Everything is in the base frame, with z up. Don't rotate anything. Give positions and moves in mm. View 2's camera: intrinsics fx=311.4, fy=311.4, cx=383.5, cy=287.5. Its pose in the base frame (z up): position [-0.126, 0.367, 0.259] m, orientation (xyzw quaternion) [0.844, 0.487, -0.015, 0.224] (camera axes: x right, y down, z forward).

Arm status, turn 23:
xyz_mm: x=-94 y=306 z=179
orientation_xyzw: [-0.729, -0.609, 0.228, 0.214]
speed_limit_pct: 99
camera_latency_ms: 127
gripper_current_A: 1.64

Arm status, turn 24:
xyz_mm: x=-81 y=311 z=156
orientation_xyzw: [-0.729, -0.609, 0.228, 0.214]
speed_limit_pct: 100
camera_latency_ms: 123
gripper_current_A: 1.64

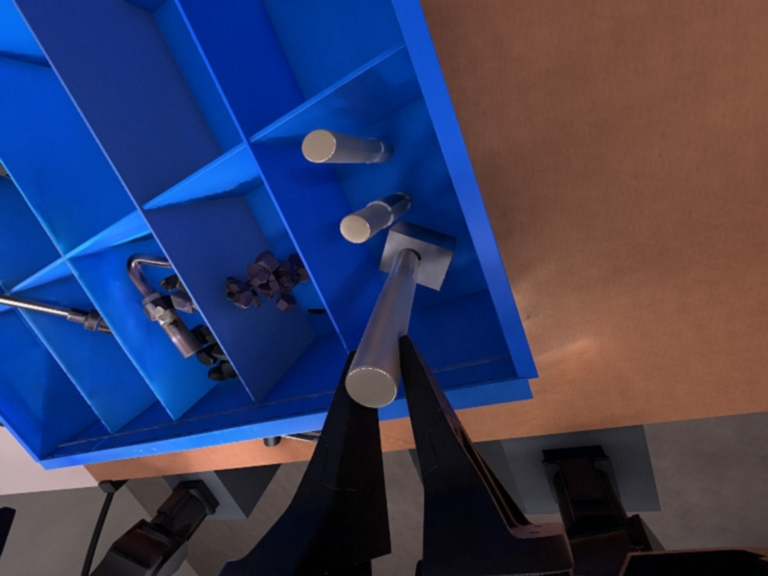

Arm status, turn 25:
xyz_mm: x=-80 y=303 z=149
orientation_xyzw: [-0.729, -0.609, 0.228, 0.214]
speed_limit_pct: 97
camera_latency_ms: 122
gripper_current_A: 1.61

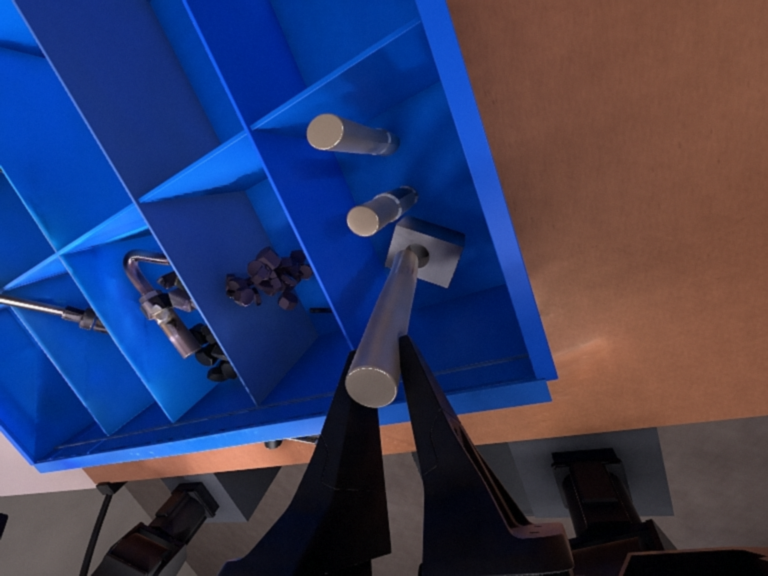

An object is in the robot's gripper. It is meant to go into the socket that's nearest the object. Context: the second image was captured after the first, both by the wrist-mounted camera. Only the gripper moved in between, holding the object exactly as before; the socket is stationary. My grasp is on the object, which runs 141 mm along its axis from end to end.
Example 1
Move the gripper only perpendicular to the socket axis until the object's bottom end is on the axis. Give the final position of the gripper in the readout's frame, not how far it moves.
x=-78 y=309 z=149
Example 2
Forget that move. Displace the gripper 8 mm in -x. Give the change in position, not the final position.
x=-8 y=0 z=0
